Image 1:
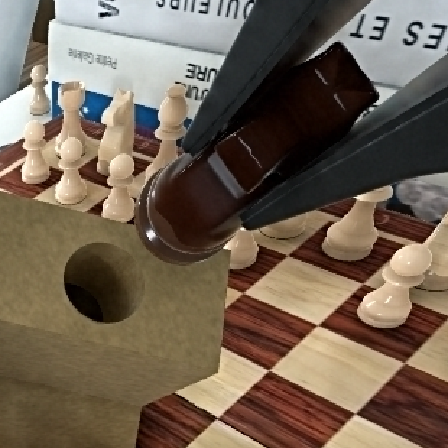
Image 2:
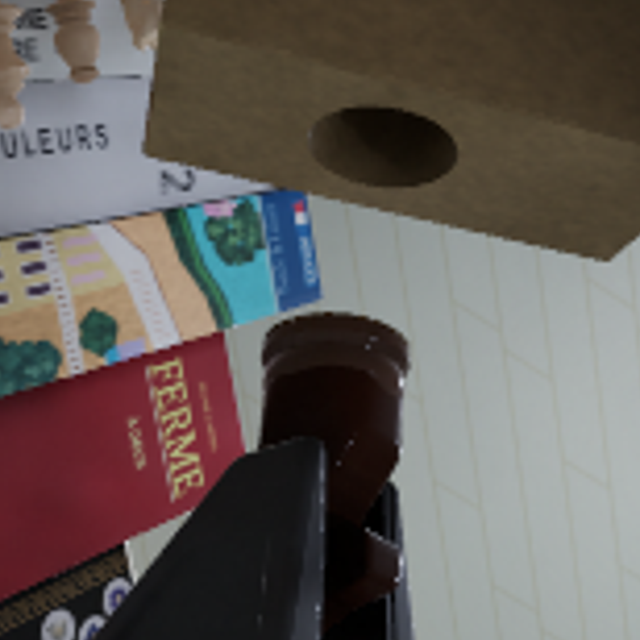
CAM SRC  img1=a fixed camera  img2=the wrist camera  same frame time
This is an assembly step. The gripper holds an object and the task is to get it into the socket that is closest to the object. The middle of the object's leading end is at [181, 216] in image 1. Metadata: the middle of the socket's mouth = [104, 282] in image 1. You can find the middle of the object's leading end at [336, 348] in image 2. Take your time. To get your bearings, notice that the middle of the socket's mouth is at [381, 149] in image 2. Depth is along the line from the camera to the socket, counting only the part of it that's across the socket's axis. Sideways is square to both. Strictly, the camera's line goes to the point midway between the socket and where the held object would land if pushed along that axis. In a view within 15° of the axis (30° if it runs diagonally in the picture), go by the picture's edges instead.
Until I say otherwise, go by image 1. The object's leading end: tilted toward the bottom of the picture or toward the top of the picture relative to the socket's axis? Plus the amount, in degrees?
2° up
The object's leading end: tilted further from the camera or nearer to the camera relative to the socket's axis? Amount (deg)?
8° further
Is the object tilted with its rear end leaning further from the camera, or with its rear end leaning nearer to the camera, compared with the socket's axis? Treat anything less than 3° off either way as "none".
nearer
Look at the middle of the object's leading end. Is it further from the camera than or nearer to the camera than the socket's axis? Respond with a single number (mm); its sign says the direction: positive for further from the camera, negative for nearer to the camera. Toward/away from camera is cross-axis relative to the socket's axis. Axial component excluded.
1.7
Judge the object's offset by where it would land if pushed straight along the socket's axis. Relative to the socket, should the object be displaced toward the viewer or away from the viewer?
Toward the viewer
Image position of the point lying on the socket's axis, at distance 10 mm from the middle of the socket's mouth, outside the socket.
[124, 262]
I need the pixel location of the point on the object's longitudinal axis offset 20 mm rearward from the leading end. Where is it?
[247, 160]
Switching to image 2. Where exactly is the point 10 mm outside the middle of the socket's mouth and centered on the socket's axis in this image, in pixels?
[372, 217]
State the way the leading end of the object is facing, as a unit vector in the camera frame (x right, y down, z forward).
[0.07, -0.92, 0.40]
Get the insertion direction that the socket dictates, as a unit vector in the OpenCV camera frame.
[0.15, -0.95, 0.28]
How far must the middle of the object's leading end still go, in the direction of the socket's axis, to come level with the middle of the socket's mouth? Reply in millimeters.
28.4 mm
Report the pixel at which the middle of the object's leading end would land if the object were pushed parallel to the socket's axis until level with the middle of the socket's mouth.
[365, 147]
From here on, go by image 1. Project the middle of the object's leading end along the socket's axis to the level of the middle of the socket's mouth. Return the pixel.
[113, 282]
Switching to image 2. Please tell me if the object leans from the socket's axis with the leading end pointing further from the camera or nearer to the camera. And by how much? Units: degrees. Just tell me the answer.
7° further
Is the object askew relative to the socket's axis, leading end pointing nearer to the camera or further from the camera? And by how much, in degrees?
7° further
